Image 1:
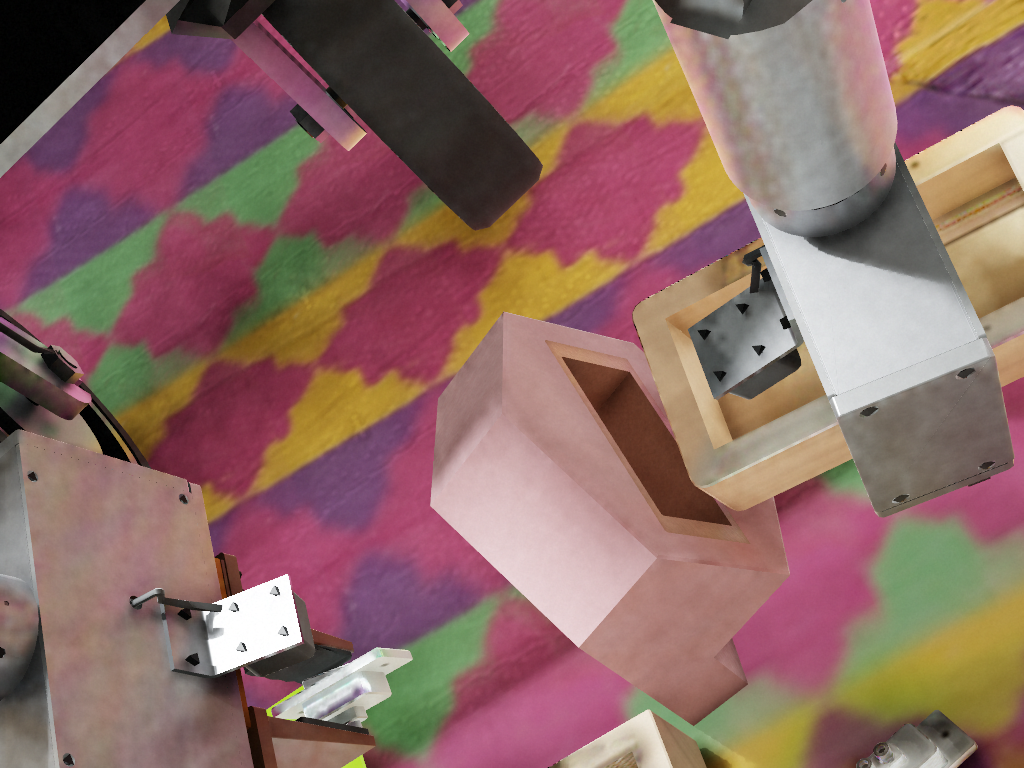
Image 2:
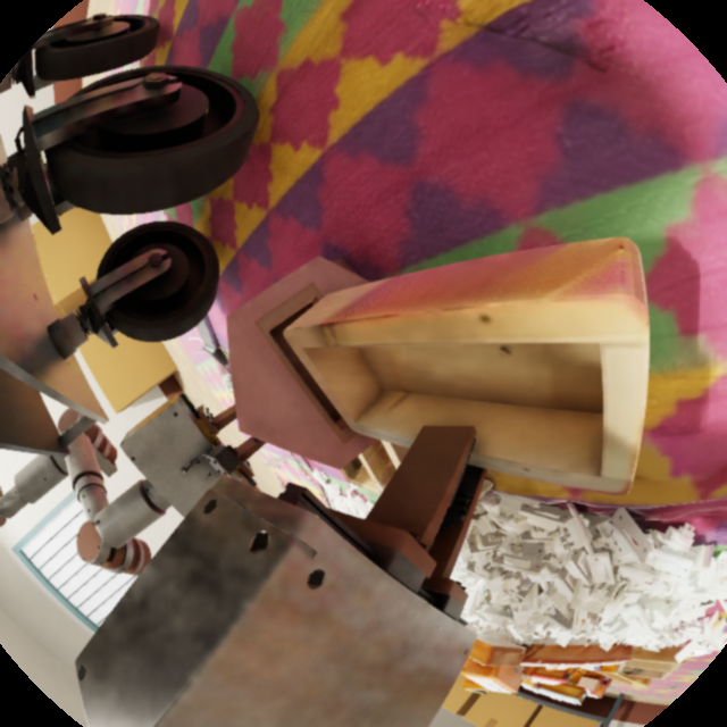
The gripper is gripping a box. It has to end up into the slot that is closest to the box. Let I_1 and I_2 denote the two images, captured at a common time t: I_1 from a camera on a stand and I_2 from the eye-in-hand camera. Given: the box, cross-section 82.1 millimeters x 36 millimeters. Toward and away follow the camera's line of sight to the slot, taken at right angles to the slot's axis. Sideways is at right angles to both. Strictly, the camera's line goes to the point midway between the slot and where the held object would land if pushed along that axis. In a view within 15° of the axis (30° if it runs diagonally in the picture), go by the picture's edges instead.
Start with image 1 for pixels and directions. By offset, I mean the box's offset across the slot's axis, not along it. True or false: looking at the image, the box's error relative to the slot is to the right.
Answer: True
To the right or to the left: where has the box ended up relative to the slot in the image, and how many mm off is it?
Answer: To the right, 3.1 mm
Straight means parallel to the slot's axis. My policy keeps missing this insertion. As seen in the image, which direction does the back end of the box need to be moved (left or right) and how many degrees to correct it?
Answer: Left, 22 degrees
